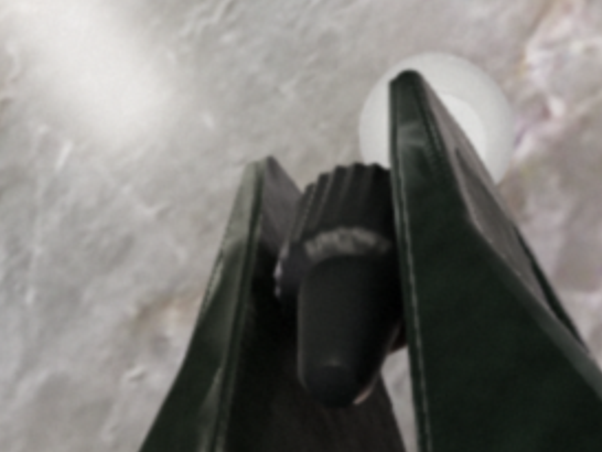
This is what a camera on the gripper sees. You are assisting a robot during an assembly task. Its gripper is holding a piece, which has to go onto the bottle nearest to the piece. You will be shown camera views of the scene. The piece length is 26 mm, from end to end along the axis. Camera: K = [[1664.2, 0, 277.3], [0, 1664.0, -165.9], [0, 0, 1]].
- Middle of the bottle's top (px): (437, 142)
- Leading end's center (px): (367, 229)
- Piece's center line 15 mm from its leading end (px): (348, 316)
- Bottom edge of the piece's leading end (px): (372, 296)
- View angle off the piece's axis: 32 deg
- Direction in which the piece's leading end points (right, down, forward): [0.17, -0.30, 0.94]
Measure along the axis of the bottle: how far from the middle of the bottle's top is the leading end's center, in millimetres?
Can't tell exactly when looking along the axis: roughly 21 to 43 mm. A side view would settle it.
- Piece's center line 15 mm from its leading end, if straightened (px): (362, 249)
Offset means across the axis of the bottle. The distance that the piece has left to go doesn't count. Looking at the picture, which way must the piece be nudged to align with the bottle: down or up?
Up
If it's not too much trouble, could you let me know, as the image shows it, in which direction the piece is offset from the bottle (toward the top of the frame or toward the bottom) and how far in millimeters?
Toward the bottom of the frame, 6.2 mm
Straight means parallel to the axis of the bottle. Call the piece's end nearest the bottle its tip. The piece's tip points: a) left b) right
b
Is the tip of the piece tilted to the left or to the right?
The tip is tilted to the right.
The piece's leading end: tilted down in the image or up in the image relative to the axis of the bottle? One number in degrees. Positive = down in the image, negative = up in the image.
-24
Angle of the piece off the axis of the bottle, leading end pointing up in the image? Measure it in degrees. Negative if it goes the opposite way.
24
